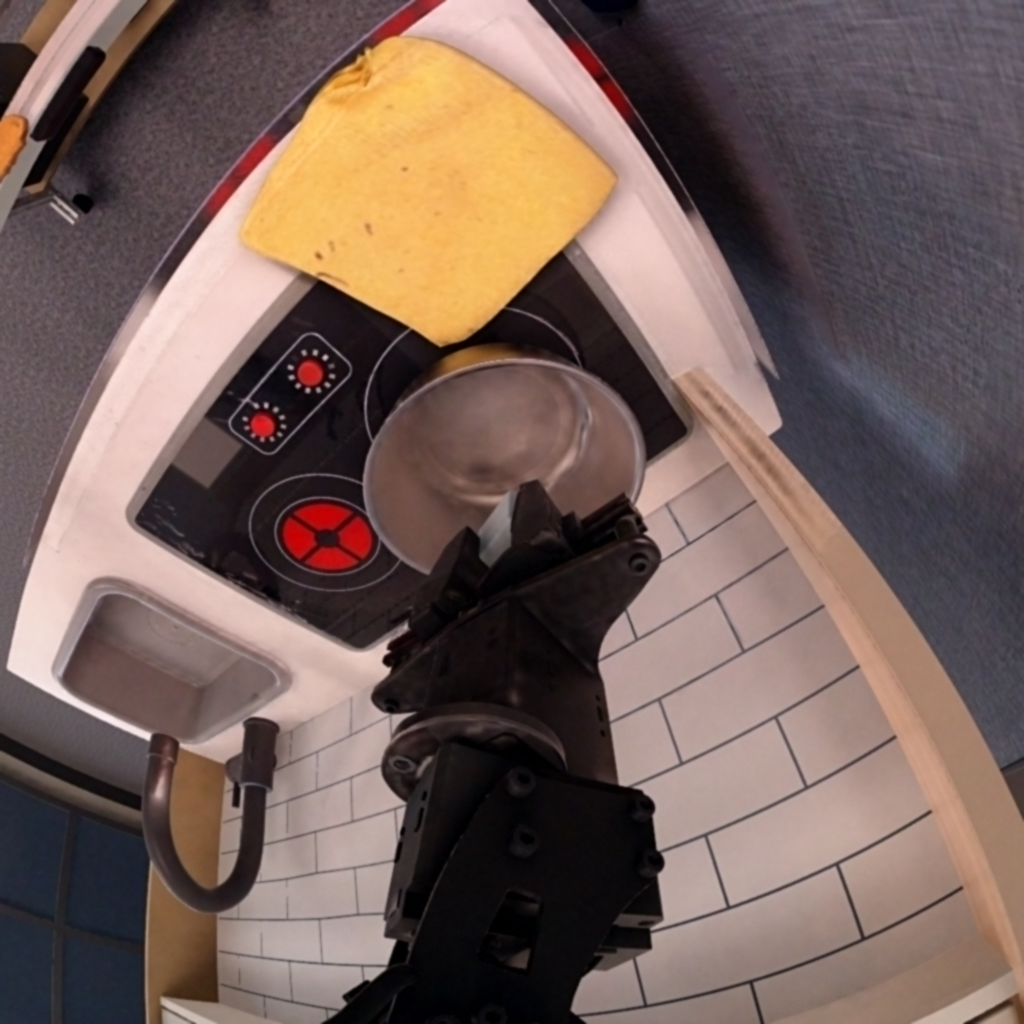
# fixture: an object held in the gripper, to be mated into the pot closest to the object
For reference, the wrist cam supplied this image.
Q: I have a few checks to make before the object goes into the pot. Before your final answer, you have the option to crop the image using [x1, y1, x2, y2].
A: [190, 260, 710, 780]
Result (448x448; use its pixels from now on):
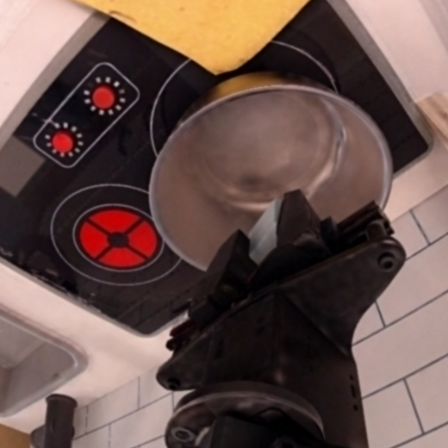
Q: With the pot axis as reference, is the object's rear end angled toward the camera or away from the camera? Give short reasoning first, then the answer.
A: If it were straight, the object would be seen about 44° from end-on
It's seen about 30° from end-on
Its rear end leans 44 - 30 = 14° toward the camera, so its leading end points away from the camera
Final answer: toward
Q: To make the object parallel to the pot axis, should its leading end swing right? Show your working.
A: Leading end at (283, 227)
10 mm back along its center line: (283, 238)
If it were straight, that would be at (286, 242)
The difference has a component of 2.6 px left
At about 2.19 px/mm, that's 2.6 / 2.19 = 1.2 mm
Its rear end leans asin(1.2 / 10) = 7° that way, so its leading end points right
Final answer: no
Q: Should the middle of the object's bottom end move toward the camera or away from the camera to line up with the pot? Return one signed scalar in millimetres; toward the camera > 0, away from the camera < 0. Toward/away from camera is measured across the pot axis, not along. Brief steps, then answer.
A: Leading end at (283, 227), pot at (275, 199)
Gap along the axis ≈ 9.7 mm
Pushed straight in, it lands at (279, 214)
Its miss has a component of 15.3 px away from the camera
Scale that way ≈ 1.55 px/mm
Offset = 15.3 / 1.55 = 9.9 mm
Final answer: 9.9
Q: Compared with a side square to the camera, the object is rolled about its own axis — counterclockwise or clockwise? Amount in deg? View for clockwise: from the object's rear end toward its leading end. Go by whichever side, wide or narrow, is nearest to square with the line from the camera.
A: 35 degrees clockwise
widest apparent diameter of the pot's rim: 234 px
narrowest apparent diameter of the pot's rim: 182 px
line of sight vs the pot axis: 40 degrees
